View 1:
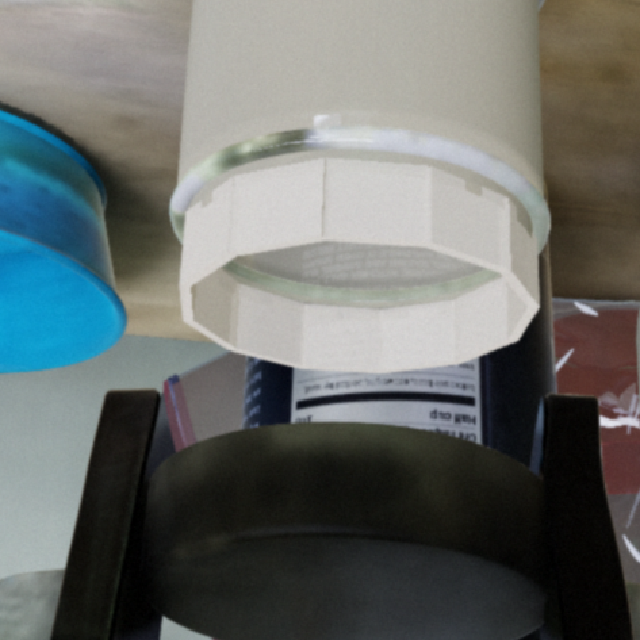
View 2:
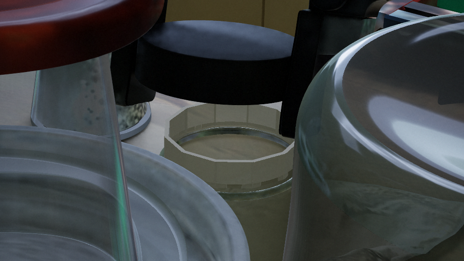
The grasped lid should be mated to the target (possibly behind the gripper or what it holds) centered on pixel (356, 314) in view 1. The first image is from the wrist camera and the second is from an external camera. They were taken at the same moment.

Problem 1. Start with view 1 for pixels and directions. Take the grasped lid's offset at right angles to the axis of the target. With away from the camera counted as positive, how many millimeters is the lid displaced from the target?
11 mm

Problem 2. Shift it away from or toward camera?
Toward

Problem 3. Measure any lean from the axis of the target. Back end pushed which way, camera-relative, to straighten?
Away from the camera.
